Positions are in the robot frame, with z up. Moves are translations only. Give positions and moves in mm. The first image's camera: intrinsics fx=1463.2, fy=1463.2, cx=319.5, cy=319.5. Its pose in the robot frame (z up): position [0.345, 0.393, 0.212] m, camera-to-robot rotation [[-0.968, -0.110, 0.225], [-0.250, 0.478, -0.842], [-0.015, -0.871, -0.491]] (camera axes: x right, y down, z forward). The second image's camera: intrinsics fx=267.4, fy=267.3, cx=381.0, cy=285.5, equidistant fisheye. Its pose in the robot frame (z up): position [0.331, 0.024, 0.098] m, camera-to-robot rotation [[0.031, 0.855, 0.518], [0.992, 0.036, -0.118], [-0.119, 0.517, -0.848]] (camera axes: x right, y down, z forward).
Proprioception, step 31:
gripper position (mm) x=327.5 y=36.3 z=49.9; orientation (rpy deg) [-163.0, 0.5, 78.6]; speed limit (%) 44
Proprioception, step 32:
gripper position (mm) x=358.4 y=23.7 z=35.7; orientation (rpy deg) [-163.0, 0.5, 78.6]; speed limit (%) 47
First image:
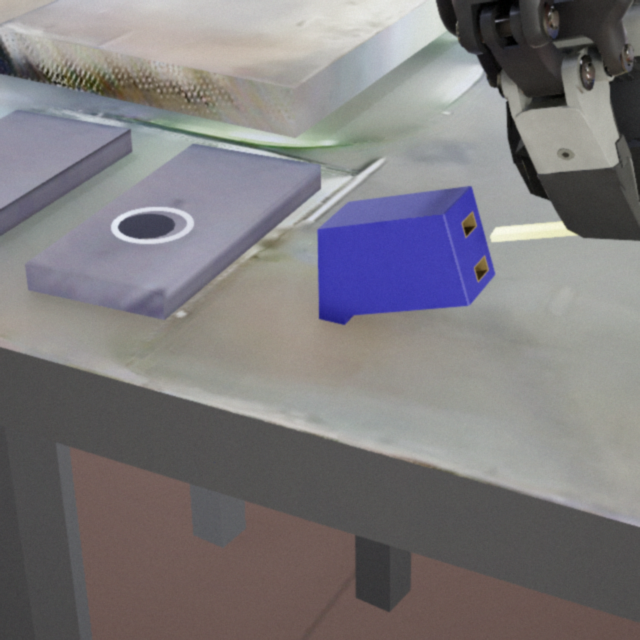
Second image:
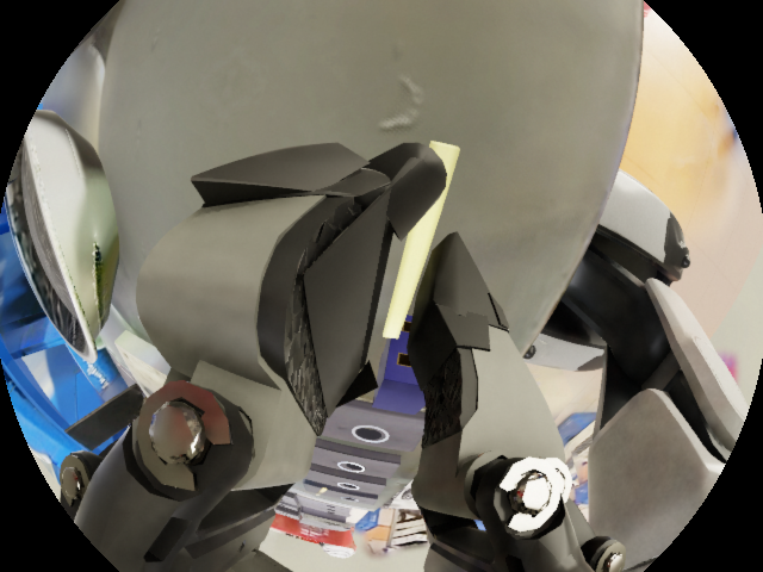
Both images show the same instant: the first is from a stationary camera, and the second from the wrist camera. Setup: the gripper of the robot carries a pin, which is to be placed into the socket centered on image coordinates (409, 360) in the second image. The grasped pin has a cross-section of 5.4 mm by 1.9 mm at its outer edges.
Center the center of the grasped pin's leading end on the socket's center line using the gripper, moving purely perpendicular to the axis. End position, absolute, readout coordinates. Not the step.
x=362.2 y=31.4 z=42.4
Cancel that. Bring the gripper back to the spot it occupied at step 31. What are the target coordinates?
x=327.5 y=36.3 z=49.9
